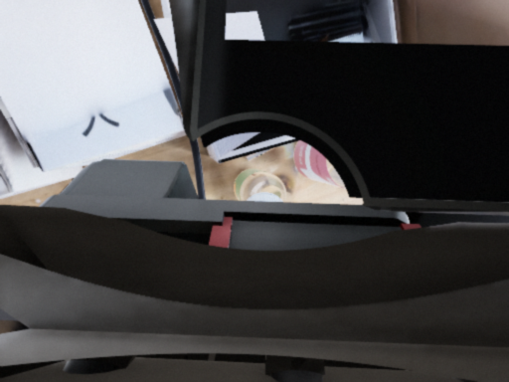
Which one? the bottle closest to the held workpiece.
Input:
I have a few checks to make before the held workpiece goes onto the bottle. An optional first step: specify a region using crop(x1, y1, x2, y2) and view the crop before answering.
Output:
crop(180, 130, 330, 280)
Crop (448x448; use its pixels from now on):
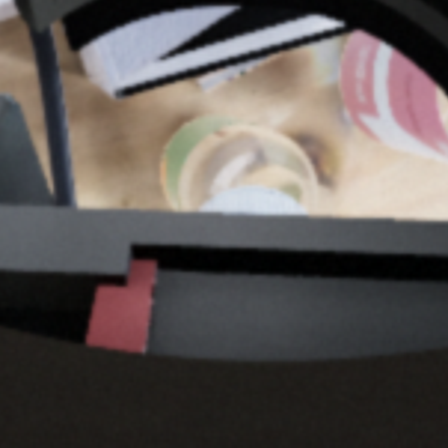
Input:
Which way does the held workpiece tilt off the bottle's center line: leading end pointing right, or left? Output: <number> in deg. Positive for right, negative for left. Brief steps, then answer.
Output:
Leading end at (251, 254)
10 mm back along its center line: (252, 268)
If it were straight, that would be at (265, 266)
The difference has a component of 12.1 px left
At about 4.47 px/mm, that's 12.1 / 4.47 = 2.7 mm
Its rear end leans asin(2.7 / 10) = 16° that way, so its leading end points right
Answer: 16
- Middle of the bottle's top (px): (295, 223)
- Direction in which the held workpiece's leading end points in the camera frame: [0.02, -0.21, 0.98]
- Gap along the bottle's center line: 30.0 mm
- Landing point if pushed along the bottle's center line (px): (218, 223)
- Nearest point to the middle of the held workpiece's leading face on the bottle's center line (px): (340, 252)
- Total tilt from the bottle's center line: 16°
